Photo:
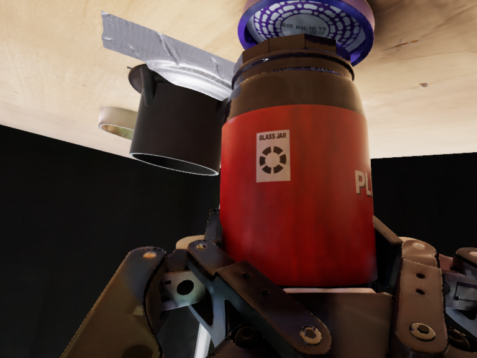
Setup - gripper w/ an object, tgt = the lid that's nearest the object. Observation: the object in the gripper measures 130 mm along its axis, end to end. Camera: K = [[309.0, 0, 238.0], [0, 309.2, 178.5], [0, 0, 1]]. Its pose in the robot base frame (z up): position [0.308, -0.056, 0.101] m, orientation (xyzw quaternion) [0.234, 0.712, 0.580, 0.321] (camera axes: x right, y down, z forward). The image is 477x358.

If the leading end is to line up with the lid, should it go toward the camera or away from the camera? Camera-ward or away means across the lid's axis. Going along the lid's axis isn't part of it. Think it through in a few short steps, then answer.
Leading end at (290, 67), lid at (302, 42)
Gap along the axis ≈ 9.5 mm
Pushed straight in, it lands at (293, 50)
Its miss has a component of 8.8 px away from the camera
Scale that way ≈ 1.1 px/mm
Offset = 8.8 / 1.1 = 8.0 mm
So: toward

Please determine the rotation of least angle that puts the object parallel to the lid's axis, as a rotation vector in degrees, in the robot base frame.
[6, 8, 0]

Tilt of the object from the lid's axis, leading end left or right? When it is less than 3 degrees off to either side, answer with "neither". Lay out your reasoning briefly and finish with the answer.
Leading end at (290, 67)
50 mm back along its center line: (292, 160)
If it were straight, that would be at (274, 159)
The difference has a component of 17.9 px right
At about 2.0 px/mm, that's 17.9 / 2.0 = 9.0 mm
Its tail end leans asin(9.0 / 50) = 10° that way, so its leading end points left
So: left

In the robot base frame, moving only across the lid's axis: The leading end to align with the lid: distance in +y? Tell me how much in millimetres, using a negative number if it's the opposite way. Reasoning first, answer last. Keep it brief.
Move right ≈ 3.8 mm, along [-0.76, 0.65, 0.00]
Move away from the camera ≈ -8.0 mm, along [0.65, 0.76, 0.00]
y: 3.8 × 0.65 + -8.0 × 0.76 = -3.6 mm
So: -3.6

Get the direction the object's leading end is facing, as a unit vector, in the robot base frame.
[0.15, -0.10, -0.98]

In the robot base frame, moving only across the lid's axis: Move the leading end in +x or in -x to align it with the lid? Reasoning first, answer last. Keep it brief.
Move right ≈ 3.8 mm, along [-0.76, 0.65, 0.00]
Move away from the camera ≈ -8.0 mm, along [0.65, 0.76, 0.00]
x: 3.8 × -0.76 + -8.0 × 0.65 = -8.1 mm
So: -x

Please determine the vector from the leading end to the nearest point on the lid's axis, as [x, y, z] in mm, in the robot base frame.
[-8.0, -3.6, 0.0]

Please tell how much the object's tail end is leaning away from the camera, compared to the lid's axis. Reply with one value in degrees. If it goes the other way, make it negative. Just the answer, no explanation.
-1
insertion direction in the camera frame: [0.19, -0.98, 0.12]
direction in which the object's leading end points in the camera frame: [0.01, -0.99, 0.16]
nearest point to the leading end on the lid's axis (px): (299, 60)
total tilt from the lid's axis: 10 degrees
